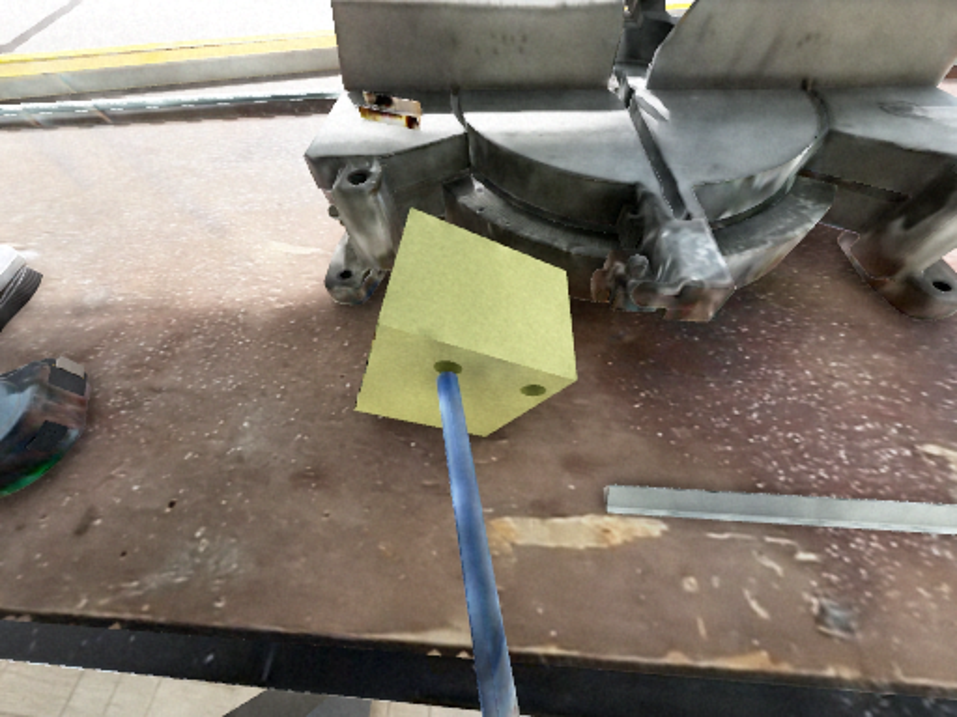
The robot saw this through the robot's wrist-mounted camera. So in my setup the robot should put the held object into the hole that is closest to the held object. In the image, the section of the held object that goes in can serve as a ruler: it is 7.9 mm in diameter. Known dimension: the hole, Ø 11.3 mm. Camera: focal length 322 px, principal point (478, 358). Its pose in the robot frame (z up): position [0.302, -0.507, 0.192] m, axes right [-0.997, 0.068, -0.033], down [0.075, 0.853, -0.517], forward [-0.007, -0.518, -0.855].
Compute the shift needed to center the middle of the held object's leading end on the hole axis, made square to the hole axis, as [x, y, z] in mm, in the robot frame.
[0.3, 0.0, -2.6]
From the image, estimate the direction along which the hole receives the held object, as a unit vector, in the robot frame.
[-0.14, -0.99, 0.00]
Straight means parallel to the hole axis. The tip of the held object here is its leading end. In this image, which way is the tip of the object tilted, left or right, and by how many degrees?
Left, 14 degrees
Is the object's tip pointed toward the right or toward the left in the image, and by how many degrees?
Toward the left, 14°
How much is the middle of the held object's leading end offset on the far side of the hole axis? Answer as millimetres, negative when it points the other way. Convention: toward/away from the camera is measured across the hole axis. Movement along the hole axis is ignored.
-3
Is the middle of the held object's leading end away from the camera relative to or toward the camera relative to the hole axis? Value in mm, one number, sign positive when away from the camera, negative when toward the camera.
-3
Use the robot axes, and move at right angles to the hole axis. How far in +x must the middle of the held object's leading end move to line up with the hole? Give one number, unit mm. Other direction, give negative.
0
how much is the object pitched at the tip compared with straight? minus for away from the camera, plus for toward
-7°
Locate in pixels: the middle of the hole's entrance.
(448, 368)
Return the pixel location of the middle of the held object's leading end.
(446, 375)
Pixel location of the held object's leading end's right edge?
(456, 375)
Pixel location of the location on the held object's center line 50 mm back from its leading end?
(469, 521)
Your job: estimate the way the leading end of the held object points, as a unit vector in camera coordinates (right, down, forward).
[-0.19, -0.79, 0.58]
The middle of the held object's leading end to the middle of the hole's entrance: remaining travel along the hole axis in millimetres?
5 mm
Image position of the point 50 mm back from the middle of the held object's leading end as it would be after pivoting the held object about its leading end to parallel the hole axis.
(426, 526)
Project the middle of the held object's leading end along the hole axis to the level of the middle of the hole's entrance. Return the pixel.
(447, 364)
